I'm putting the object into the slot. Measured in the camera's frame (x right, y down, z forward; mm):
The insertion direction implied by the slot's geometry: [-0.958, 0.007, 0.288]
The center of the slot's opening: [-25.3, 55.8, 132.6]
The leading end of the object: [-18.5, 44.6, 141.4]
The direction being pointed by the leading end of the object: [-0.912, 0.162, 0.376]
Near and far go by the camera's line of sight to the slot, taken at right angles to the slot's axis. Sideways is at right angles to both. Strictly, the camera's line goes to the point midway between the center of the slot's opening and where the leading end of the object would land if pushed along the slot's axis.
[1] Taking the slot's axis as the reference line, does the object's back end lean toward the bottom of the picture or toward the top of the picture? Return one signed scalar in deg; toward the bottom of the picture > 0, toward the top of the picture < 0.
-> -6
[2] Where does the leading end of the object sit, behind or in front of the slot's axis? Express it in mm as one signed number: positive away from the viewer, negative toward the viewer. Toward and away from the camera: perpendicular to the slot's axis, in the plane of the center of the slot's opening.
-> 5.5
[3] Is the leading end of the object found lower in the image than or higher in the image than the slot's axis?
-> Higher
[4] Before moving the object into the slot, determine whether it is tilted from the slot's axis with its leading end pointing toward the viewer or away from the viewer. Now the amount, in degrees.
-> Away, 9°
